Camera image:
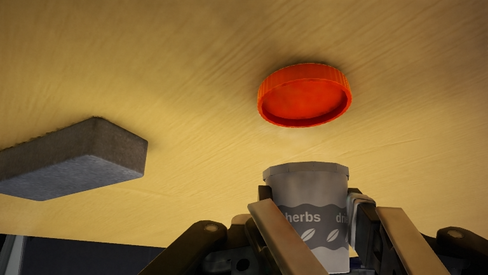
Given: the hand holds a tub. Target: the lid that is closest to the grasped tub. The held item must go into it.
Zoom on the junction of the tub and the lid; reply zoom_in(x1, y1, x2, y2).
zoom_in(170, 10, 410, 250)
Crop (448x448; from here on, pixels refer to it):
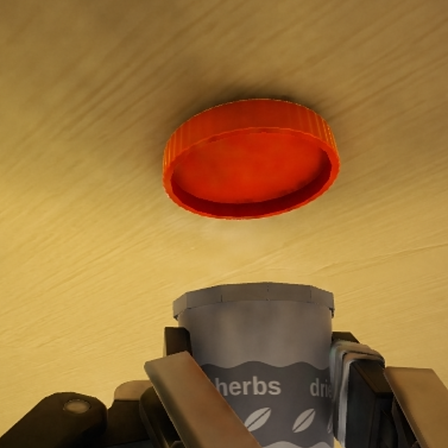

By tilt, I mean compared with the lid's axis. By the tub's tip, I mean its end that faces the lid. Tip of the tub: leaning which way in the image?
Right

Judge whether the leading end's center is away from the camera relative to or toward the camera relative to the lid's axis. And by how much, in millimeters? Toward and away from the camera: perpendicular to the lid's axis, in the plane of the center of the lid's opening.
Away, 10.6 mm

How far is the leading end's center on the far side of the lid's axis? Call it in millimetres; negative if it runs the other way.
10.6

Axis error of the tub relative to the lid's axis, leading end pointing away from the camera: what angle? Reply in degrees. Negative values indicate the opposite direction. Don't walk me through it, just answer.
-7

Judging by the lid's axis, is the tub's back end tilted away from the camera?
Yes

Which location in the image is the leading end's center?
(252, 301)

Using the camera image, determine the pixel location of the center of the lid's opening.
(249, 179)

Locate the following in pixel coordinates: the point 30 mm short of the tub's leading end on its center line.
(258, 410)

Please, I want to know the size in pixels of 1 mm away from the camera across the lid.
1.7

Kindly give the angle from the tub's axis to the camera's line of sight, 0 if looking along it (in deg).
77°

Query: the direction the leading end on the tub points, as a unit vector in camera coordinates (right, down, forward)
[0.01, -0.95, 0.33]

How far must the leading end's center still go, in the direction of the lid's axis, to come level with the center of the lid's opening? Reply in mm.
34.5 mm

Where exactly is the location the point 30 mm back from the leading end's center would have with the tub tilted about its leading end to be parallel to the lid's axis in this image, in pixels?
(262, 408)

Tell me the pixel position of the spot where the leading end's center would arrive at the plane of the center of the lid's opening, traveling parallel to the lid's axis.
(242, 197)
